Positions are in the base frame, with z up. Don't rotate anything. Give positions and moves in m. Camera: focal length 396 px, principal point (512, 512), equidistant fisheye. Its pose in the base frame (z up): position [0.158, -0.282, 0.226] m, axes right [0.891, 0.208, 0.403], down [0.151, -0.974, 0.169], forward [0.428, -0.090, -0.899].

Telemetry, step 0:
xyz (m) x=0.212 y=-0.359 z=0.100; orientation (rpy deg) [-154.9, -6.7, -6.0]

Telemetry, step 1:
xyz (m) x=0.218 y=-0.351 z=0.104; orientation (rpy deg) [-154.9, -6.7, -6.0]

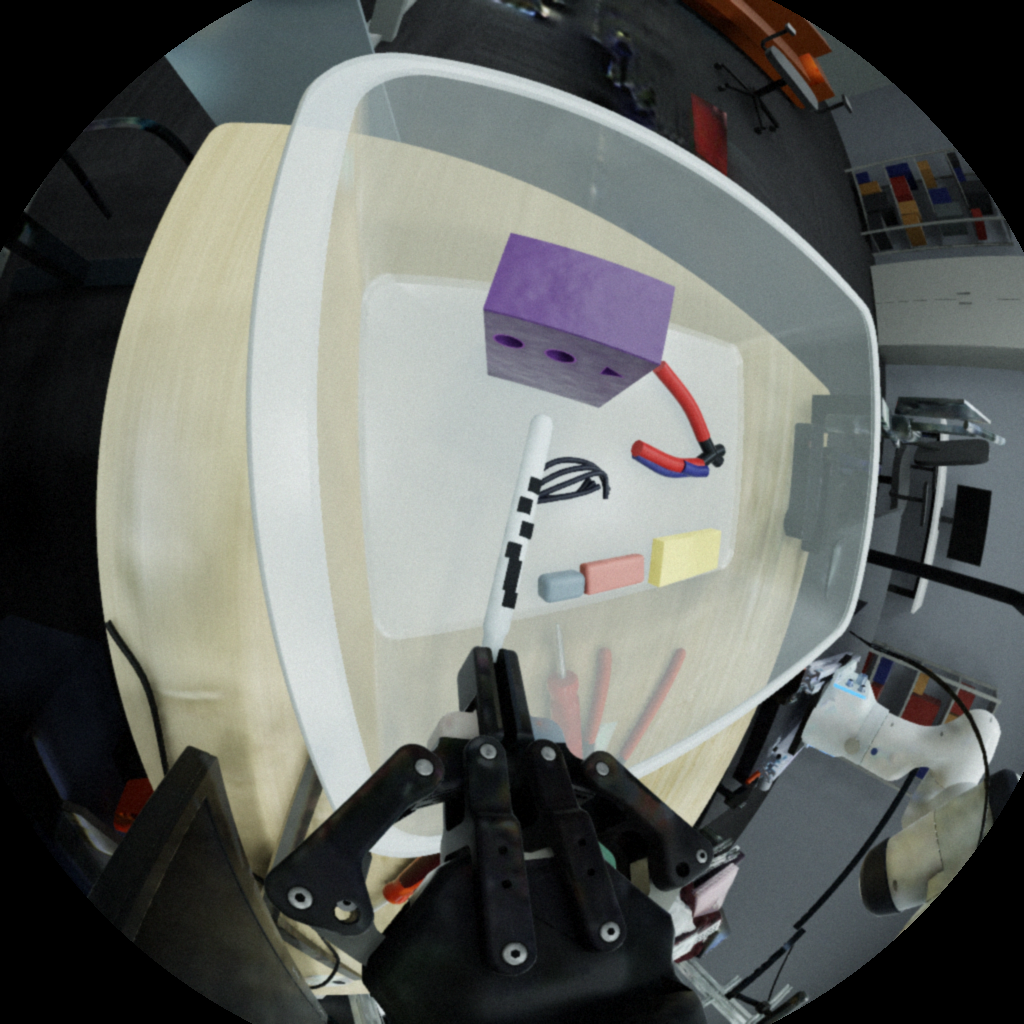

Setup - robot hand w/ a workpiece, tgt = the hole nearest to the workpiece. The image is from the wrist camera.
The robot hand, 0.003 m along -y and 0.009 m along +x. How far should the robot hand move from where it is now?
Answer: x=0.009 y=-0.003 z=0.000
